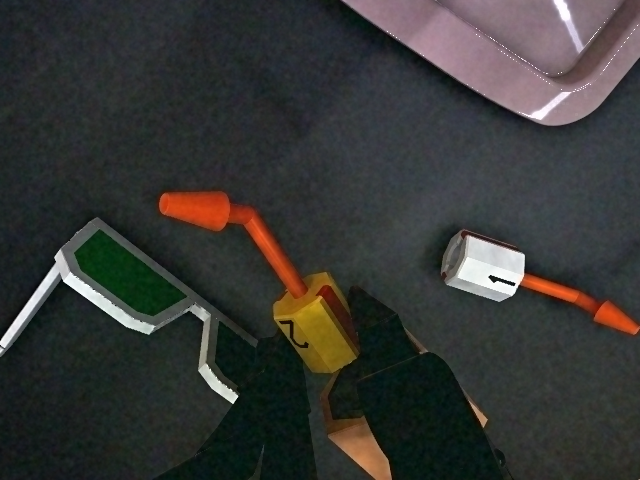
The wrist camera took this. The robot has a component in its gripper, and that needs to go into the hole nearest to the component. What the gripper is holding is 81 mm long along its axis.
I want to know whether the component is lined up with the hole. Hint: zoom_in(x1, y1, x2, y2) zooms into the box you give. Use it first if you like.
zoom_in(140, 120, 500, 480)
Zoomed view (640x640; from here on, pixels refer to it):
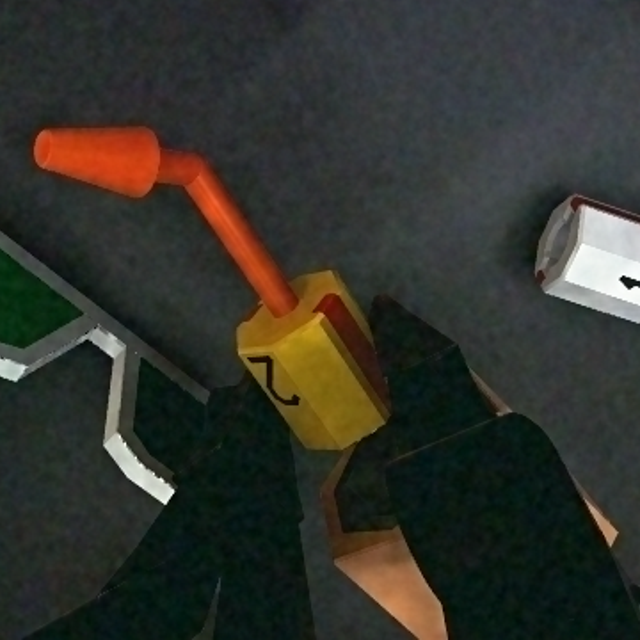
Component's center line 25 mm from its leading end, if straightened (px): [270, 327]
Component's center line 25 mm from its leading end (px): [291, 315]
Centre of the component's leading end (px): [354, 407]

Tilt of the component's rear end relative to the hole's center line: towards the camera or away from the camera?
Towards

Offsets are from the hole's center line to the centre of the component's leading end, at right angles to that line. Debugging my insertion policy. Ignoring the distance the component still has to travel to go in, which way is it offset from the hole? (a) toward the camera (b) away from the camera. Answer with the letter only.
b
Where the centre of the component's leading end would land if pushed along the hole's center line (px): [398, 450]
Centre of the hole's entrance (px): [401, 453]
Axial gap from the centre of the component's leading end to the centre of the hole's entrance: 13.9 mm

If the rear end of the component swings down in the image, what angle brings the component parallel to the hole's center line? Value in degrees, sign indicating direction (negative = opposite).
10

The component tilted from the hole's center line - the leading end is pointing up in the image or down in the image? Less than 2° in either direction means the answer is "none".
Down
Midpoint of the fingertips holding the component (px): [329, 353]
